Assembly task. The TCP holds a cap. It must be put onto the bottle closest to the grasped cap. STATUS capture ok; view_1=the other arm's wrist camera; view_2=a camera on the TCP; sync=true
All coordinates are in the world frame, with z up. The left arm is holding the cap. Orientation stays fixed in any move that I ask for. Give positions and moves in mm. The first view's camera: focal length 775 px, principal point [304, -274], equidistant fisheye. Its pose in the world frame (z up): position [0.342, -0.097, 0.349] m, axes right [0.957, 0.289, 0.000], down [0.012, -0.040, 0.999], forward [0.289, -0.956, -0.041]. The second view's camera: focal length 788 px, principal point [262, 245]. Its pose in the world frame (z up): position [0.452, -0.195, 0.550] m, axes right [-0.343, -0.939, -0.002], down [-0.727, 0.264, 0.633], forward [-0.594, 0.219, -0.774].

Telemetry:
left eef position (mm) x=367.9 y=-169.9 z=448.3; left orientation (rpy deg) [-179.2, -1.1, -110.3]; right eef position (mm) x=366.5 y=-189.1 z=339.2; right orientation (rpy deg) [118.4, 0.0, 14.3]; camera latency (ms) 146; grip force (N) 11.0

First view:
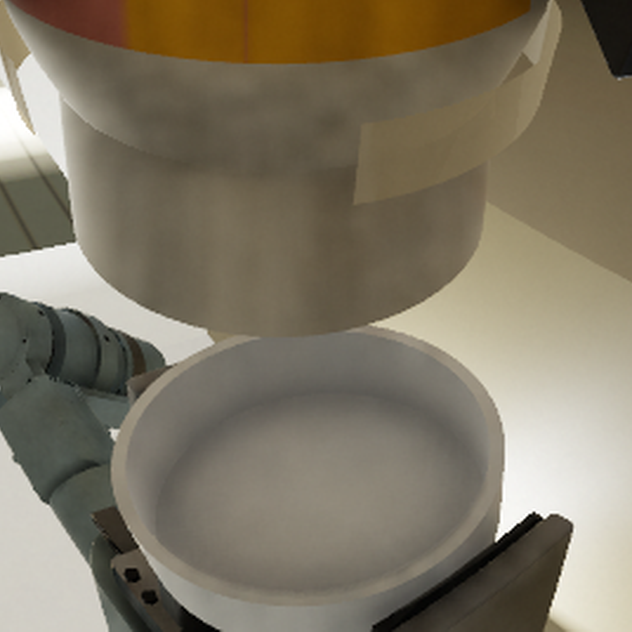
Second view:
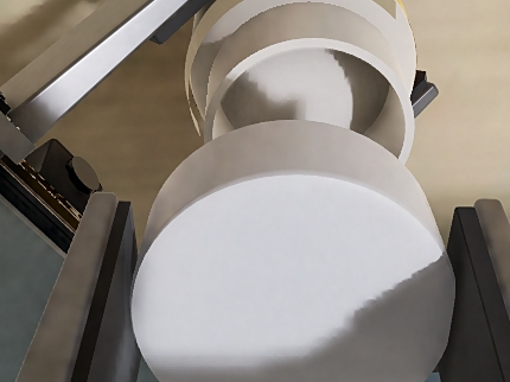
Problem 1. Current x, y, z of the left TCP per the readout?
x=367.9 y=-169.9 z=448.3
